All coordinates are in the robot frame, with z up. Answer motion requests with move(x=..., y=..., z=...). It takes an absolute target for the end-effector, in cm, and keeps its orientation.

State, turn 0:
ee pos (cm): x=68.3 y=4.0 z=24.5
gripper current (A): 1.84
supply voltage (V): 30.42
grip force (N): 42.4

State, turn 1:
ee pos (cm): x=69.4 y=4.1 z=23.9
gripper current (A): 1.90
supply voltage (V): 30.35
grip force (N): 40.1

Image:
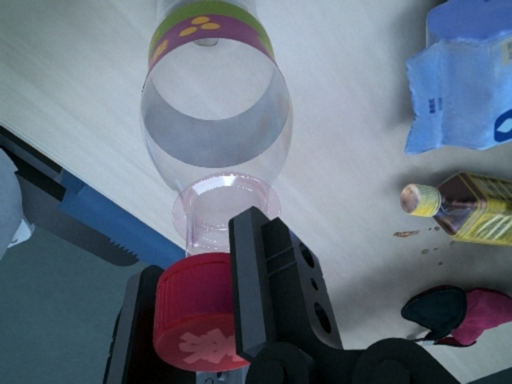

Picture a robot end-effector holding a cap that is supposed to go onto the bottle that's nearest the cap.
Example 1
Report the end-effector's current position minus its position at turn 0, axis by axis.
x=1.1 y=0.1 z=-0.6

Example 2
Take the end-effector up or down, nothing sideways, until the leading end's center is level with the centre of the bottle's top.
move(x=69.4, y=4.1, z=23.1)

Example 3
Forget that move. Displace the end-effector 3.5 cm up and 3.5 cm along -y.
move(x=69.4, y=0.6, z=27.4)
